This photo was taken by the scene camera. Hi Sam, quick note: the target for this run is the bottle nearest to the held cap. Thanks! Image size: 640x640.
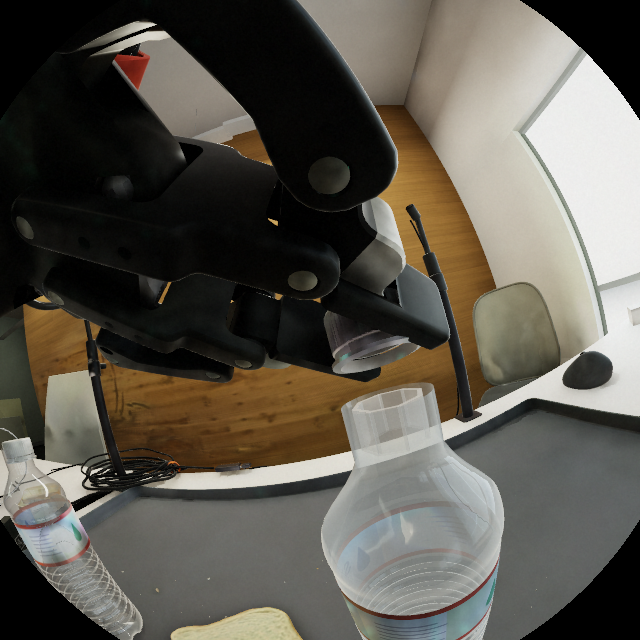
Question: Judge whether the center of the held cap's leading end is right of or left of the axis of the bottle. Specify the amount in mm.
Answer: Right, 0.5 mm
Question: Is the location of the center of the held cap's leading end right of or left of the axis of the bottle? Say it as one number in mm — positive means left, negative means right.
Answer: -0.5
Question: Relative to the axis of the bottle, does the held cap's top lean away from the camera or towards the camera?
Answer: Away
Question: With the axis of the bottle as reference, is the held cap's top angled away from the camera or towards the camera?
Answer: Away
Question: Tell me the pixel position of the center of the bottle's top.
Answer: (387, 399)
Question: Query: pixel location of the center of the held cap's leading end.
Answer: (380, 359)
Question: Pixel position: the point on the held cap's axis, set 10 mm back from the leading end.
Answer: (369, 327)
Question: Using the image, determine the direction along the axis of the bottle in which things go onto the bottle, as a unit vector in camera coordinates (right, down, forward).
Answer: [0.24, 0.96, -0.13]
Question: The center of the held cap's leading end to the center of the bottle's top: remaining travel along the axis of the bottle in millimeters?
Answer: 11.8 mm
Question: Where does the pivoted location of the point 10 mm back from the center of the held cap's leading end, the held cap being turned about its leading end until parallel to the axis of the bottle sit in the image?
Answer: (371, 325)
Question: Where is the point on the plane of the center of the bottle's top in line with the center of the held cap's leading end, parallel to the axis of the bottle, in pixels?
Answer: (389, 398)
